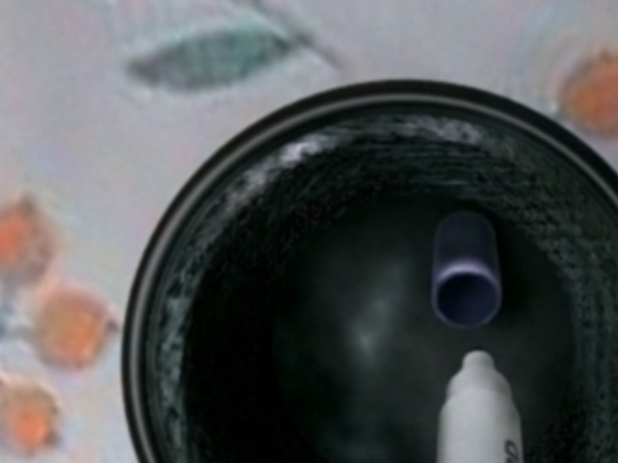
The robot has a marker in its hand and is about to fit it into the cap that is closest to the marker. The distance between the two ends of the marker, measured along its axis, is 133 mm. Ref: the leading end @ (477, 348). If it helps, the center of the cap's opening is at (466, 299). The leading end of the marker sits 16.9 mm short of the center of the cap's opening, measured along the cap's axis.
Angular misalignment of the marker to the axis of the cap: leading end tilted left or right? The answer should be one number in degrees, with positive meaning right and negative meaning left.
0.8

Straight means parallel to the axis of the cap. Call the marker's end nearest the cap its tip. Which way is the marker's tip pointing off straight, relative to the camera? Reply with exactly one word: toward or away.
away

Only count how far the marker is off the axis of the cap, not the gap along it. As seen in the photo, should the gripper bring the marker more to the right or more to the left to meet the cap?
It should bring it more to the left.

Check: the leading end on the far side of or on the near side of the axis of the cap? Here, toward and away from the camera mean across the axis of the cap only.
far side

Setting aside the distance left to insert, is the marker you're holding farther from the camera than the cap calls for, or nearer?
Farther

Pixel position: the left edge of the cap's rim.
(436, 301)

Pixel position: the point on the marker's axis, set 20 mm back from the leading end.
(478, 402)

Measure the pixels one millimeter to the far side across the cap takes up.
3.8

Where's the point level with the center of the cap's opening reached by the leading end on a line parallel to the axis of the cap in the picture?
(475, 306)

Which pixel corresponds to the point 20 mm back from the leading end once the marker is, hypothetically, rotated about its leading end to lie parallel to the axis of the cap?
(480, 406)
